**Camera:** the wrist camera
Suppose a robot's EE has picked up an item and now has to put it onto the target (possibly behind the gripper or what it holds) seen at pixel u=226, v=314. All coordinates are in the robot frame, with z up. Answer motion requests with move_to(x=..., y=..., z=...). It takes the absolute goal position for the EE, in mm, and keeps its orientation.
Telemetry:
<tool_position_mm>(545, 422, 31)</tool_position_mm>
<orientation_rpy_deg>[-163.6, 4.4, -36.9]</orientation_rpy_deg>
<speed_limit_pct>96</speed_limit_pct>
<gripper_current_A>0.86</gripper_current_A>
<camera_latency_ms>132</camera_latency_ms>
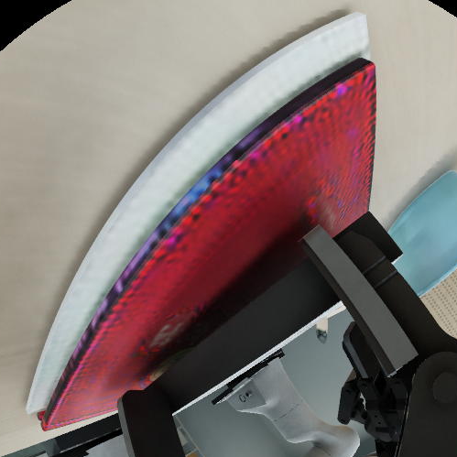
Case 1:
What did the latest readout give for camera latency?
132 ms
